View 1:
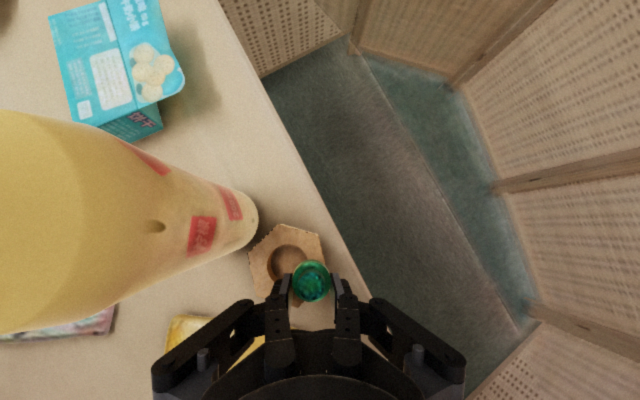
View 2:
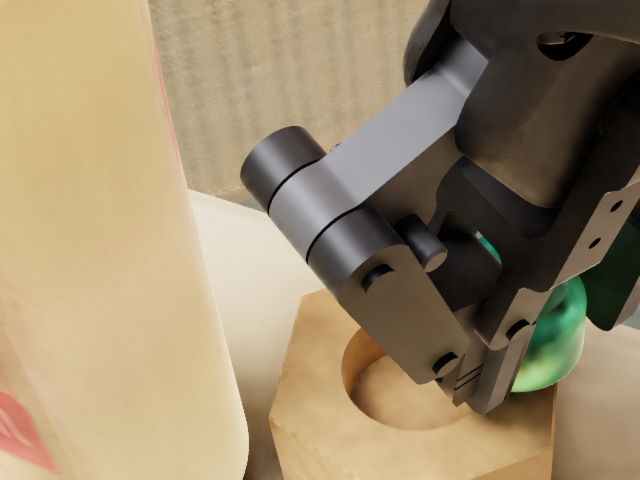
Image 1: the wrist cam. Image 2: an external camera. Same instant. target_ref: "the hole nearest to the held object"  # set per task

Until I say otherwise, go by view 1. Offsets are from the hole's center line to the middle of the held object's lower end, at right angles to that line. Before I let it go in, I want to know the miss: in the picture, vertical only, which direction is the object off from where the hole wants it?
Down
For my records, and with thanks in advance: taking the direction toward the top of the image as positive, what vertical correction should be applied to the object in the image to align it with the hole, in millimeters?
+10.1 mm
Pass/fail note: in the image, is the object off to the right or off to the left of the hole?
Off to the right
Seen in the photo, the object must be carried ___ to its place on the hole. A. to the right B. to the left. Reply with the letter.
B
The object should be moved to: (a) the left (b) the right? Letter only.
a
